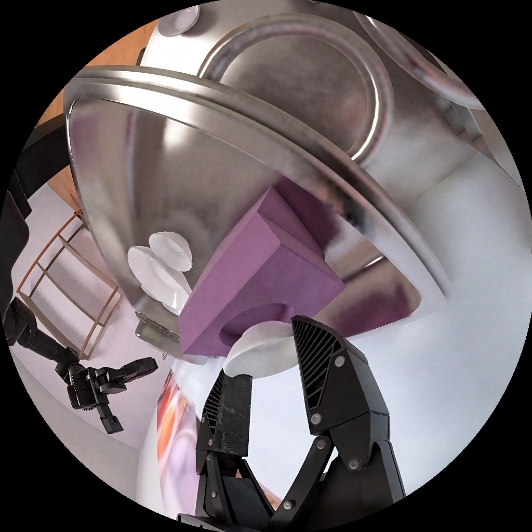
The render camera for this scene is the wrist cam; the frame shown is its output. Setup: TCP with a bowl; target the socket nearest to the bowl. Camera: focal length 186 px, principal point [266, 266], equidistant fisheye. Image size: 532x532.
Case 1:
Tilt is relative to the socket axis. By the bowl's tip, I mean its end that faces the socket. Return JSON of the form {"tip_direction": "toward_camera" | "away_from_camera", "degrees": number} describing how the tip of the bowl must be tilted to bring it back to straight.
{"tip_direction": "toward_camera", "degrees": 4}

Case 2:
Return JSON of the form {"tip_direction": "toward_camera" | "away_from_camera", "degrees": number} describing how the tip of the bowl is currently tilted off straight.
{"tip_direction": "away_from_camera", "degrees": 4}

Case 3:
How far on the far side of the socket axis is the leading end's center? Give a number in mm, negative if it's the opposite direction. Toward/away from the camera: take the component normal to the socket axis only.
-1

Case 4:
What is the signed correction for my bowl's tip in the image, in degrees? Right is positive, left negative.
-4°

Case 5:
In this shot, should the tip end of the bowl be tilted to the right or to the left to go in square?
It should be tilted to the left.
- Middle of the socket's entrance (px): [258, 328]
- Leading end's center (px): [264, 334]
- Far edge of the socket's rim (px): [264, 342]
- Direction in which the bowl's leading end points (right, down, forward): [-0.29, -0.61, 0.74]
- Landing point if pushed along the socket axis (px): [261, 327]
